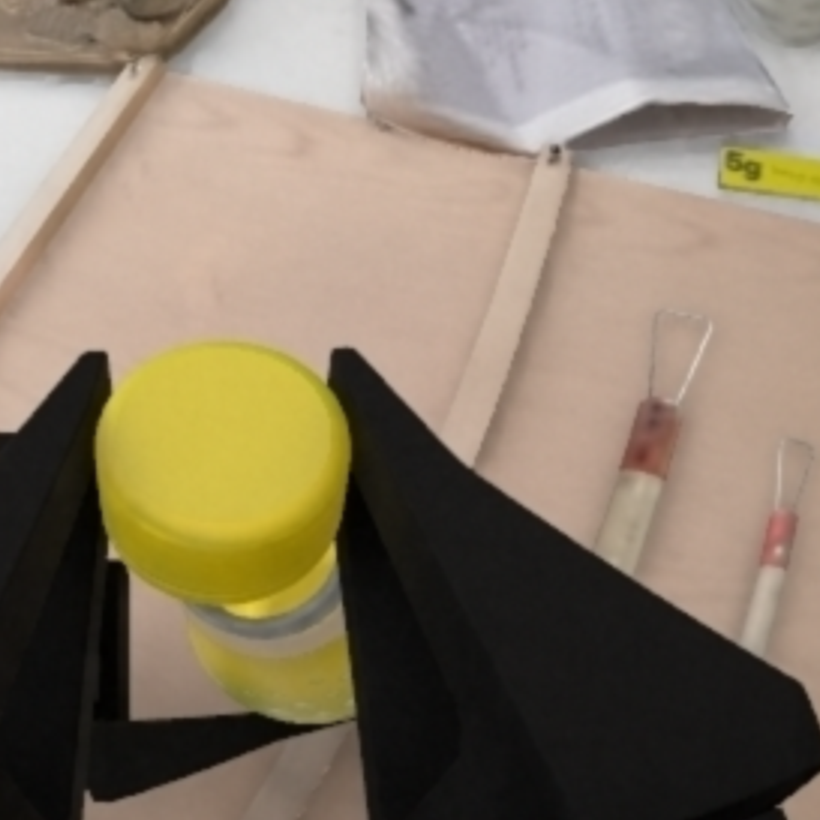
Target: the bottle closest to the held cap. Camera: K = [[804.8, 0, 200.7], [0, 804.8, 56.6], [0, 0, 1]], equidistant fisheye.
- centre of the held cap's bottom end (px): (221,501)
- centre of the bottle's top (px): (256,541)
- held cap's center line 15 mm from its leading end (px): (223,443)
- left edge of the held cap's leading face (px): (103,494)
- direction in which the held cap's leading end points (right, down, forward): [0.01, 0.86, 0.51]
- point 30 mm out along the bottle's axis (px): (206,492)
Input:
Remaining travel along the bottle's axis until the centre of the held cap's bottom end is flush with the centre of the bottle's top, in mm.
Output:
Unclear when looking along the axis: roughly 0 to 11 mm. A look from the side would settle it.
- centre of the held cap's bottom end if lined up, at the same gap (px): (247,533)
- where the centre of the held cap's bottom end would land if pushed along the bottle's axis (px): (231,511)
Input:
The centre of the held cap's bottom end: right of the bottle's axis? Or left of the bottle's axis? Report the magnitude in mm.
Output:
left, 3.3 mm
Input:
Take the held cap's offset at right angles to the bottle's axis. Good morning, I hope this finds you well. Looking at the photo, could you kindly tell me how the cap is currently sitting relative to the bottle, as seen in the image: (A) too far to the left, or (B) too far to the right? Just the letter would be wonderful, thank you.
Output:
A
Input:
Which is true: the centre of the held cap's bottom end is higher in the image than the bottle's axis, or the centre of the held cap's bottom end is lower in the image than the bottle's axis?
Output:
higher
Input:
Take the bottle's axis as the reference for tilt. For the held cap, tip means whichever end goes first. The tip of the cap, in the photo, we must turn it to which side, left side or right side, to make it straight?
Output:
right
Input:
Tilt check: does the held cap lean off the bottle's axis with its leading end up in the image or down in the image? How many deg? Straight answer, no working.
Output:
down, 14.4°
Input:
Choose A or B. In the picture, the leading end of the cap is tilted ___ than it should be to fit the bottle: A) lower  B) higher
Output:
A
